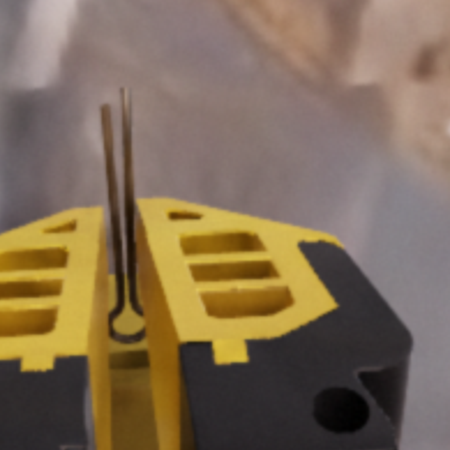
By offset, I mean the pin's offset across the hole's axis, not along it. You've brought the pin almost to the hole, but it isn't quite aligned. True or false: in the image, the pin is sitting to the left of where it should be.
True
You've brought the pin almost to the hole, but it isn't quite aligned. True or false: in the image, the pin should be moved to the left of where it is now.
False
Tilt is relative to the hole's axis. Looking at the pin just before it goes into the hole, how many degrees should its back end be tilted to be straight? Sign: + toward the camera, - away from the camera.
-9°
